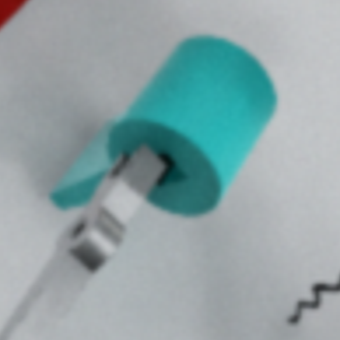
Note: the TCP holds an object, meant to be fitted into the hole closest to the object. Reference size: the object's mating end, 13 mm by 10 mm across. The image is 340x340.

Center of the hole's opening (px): (162, 169)
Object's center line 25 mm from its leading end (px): (103, 219)
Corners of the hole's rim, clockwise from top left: (137, 161), (166, 151), (188, 178), (158, 186)
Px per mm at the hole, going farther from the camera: 1.9
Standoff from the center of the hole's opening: 2 mm
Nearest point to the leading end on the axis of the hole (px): (159, 174)
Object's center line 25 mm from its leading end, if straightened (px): (104, 214)
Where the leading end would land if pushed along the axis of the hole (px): (147, 154)

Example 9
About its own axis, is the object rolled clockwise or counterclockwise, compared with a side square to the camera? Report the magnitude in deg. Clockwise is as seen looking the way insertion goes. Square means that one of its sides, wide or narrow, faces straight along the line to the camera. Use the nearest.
Hard to tell from this view: probably between 29 degrees clockwise and 5 degrees counterclockwise. A closer look or another angle would help.

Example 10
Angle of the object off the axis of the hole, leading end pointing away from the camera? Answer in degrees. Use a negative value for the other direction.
-6

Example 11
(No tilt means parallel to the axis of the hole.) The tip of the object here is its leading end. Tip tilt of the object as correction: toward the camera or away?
As correction, the tip should be tilted 6° away from the camera.

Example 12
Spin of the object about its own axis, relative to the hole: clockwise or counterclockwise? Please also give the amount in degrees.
Unclear from this view: somewhere between 11 degrees clockwise and 23 degrees counterclockwise. I'd look again from closer, or from another side.
